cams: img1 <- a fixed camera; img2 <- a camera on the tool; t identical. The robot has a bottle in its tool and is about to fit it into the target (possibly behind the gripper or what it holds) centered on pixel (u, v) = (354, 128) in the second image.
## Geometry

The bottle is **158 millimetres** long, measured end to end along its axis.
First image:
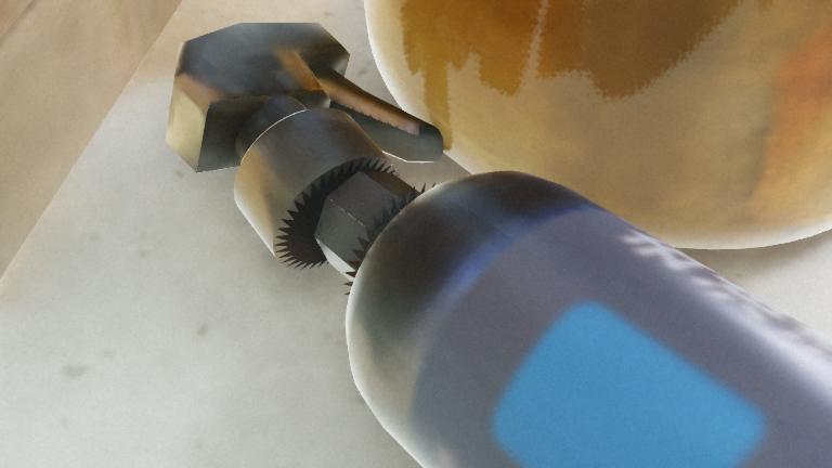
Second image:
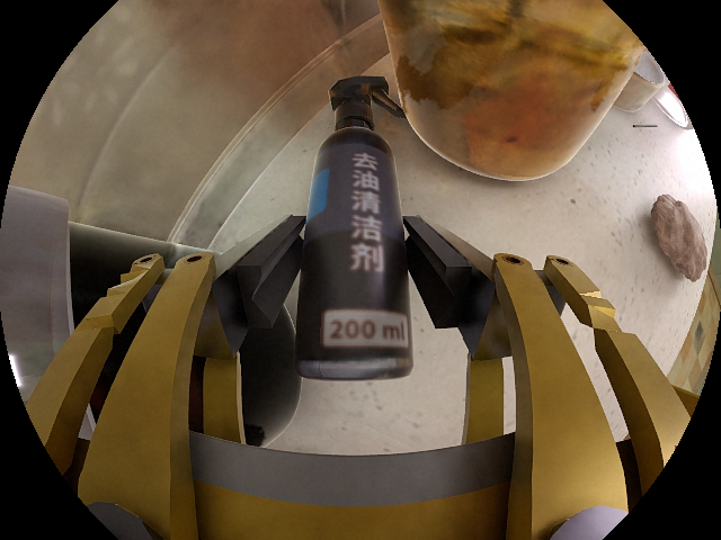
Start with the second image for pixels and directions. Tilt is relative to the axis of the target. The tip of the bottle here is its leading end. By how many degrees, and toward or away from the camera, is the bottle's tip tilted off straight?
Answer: 16.5 degrees, away from the camera.

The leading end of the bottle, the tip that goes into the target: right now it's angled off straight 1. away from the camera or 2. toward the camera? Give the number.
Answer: 1

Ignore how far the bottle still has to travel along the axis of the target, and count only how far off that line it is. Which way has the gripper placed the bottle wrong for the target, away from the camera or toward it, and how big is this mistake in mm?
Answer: Toward the camera, 4.1 mm.

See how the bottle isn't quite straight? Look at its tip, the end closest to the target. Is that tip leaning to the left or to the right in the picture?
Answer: Right
